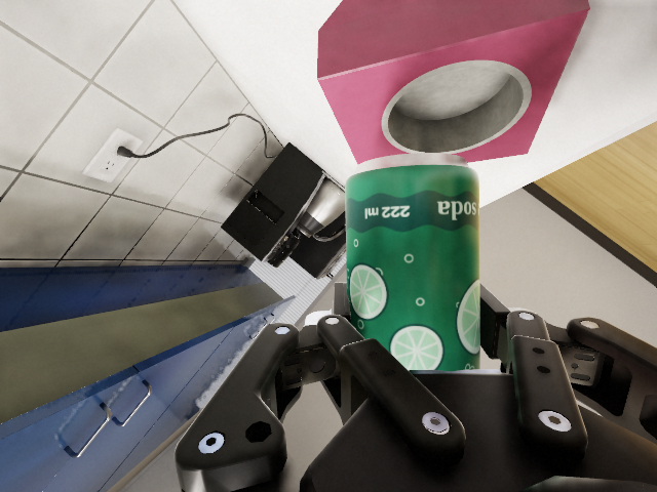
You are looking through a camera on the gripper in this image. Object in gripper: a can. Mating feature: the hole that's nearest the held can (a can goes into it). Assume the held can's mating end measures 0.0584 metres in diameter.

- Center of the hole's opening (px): (451, 117)
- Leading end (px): (408, 165)
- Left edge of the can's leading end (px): (356, 169)
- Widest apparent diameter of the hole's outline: 140 px
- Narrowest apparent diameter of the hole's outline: 78 px
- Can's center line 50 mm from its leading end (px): (410, 274)
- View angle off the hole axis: 54 deg
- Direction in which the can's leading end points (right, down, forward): [-0.02, -1.00, -0.03]
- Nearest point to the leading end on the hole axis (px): (457, 169)
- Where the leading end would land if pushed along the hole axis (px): (405, 112)

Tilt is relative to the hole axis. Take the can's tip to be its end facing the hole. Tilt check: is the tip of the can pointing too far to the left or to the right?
right

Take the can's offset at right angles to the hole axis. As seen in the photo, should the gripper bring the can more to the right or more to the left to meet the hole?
It should bring it more to the right.

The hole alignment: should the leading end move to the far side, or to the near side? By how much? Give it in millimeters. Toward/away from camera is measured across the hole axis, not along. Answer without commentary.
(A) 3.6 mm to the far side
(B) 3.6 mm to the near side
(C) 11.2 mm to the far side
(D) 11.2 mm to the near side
C

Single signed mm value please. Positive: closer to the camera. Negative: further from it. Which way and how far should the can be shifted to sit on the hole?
-11.2

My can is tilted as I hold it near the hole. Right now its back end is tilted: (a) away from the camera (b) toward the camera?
a
